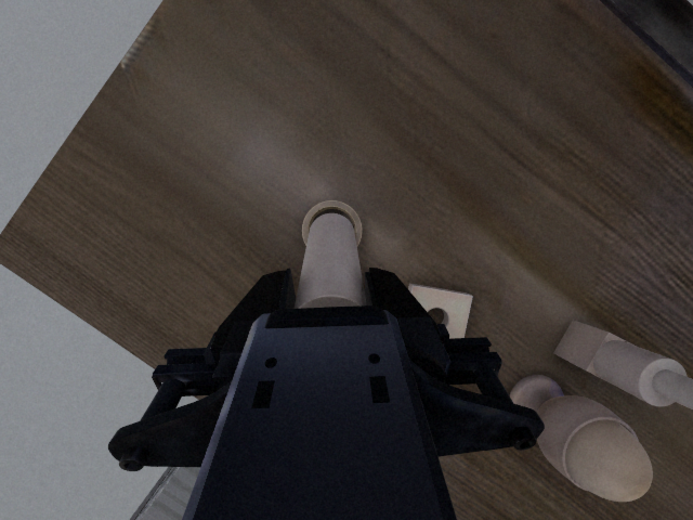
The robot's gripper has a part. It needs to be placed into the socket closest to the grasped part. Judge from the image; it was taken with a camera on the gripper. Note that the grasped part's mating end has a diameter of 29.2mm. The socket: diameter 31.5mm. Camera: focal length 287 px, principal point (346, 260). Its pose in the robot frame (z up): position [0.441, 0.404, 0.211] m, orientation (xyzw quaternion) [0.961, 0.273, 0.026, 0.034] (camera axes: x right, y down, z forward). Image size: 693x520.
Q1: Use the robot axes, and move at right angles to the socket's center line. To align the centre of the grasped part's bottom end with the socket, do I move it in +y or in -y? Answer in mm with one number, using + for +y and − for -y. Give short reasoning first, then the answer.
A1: Move right ≈ 0.0 mm, along [0.85, 0.53, 0.00]
Move down in the image ≈ -2.6 mm, along [0.53, -0.85, 0.00]
y: 0.0 × 0.53 + -2.6 × -0.85 = 2.2 mm
Final answer: 2.2
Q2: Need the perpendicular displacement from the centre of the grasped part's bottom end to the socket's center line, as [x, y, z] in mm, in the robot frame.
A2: [-1.4, 2.2, 0.0]
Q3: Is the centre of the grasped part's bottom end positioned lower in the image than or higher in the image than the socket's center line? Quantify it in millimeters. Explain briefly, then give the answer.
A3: Lower end at (331, 234), socket at (332, 230)
Gap along the axis ≈ 9.0 mm
Pushed straight in, it lands at (332, 234)
Its miss has a component of 3.9 px down in the image
Scale that way ≈ 1.48 px/mm
Offset = 3.9 / 1.48 = 2.6 mm
Final answer: lower, 2.6 mm
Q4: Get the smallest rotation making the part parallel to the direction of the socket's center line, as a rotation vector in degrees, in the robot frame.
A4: [-19, -13, 0]
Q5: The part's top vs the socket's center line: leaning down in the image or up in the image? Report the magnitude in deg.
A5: down, 23 degrees
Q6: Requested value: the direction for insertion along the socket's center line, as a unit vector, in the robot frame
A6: [0.00, 0.00, -1.00]
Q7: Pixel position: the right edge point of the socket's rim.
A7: (356, 230)
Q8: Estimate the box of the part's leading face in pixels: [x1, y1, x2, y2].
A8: [309, 212, 354, 254]
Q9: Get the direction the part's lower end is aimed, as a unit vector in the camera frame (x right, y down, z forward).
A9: [-0.04, -0.46, 0.89]
